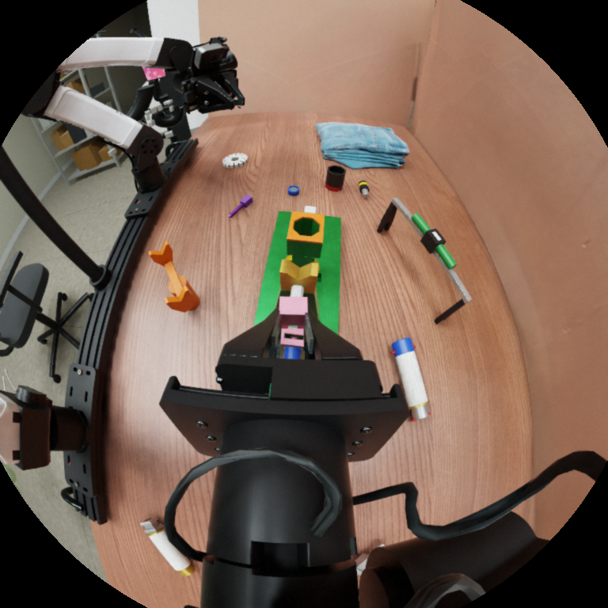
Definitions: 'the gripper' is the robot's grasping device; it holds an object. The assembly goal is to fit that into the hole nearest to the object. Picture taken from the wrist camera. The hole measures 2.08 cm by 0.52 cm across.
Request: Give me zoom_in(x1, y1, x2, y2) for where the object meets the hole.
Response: zoom_in(250, 280, 350, 380)
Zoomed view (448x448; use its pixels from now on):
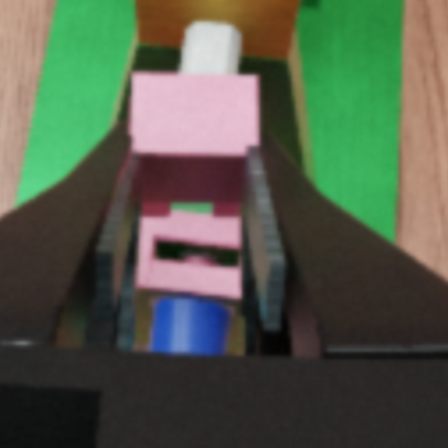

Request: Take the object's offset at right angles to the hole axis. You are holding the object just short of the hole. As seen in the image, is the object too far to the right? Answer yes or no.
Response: No

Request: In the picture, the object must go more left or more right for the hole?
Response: More right

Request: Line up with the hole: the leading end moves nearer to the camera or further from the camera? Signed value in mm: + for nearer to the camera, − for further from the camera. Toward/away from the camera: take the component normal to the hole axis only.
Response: -6.8

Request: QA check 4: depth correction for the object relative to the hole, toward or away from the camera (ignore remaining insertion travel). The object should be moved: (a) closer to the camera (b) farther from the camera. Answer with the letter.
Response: b

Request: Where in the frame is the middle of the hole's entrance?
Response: (197, 252)

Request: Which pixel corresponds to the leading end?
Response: (190, 211)

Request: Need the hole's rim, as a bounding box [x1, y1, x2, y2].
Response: [152, 236, 241, 268]

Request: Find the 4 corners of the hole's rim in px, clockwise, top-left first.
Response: (155, 236), (241, 246), (239, 268), (152, 258)

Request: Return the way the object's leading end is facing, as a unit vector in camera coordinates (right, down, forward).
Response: [-0.06, 0.43, 0.90]

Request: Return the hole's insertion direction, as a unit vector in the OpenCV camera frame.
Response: [-0.05, 0.43, 0.90]

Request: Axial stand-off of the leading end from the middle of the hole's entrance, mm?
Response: Unclear at this size: about 38 to 65 mm. A closer look would settle it.

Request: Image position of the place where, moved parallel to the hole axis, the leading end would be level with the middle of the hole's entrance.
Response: (189, 279)

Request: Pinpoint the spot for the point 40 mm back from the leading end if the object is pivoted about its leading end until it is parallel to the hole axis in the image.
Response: (193, 126)
